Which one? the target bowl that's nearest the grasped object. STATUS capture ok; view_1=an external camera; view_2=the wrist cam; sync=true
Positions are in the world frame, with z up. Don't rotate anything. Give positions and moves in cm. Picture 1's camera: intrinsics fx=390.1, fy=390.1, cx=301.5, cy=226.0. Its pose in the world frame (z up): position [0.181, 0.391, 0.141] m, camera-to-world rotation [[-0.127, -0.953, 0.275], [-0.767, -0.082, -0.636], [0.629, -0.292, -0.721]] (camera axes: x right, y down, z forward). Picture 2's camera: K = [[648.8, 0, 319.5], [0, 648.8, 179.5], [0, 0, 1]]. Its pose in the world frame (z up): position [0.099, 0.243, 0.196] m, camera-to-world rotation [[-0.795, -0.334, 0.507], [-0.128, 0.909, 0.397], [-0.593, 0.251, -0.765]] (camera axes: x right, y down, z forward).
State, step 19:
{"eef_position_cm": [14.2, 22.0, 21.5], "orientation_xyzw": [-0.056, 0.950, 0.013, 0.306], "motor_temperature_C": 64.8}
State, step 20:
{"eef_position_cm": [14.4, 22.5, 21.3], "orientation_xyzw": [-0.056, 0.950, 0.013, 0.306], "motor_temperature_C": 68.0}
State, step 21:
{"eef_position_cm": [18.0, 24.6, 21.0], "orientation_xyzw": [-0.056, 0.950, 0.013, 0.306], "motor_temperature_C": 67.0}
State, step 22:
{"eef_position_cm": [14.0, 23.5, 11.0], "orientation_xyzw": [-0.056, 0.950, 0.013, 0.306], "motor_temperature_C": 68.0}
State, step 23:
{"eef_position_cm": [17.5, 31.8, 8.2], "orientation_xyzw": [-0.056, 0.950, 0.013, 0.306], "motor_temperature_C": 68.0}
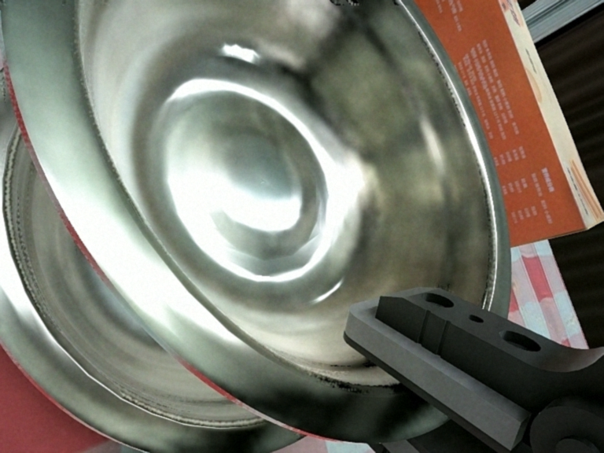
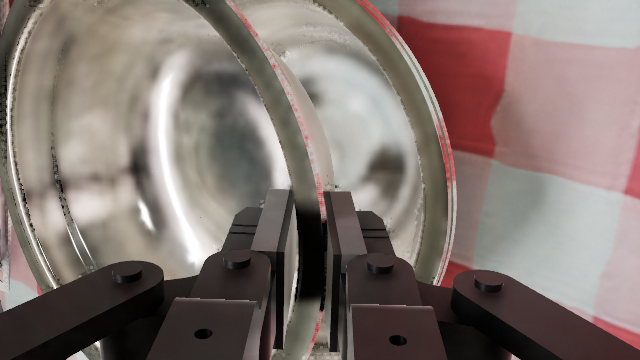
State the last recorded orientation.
[-0.056, 0.950, 0.013, 0.306]
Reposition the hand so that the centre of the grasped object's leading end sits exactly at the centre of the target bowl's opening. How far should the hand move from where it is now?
[-0.8, 0.2, -0.2]
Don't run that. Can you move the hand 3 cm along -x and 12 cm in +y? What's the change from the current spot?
[-3.0, 12.0, 0.0]
